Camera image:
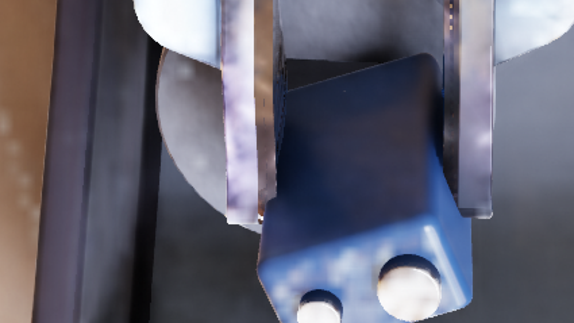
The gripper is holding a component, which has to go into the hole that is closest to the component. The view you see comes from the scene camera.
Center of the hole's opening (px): (324, 109)
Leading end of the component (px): (374, 110)
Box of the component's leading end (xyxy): [278, 43, 469, 176]
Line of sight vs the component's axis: 31.2°
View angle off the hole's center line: 31.8°
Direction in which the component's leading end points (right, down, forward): [0.05, -0.50, 0.86]
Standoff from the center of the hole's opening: 5 mm
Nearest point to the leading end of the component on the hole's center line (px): (322, 124)
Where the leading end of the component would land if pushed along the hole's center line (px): (375, 95)

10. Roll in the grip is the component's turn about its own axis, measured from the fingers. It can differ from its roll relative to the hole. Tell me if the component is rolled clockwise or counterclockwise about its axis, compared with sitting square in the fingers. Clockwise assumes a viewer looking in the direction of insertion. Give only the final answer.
Counterclockwise

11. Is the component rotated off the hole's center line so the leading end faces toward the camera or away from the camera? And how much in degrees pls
Away, 0.6°

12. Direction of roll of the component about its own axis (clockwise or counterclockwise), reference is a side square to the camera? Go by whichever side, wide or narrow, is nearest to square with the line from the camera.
Counterclockwise

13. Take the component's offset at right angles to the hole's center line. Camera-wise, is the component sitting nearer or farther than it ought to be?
nearer

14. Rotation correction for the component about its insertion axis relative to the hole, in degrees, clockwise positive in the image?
+19.9

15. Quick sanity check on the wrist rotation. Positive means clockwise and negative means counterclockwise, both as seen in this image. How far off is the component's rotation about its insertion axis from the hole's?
-19.9°
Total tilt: 1.0°
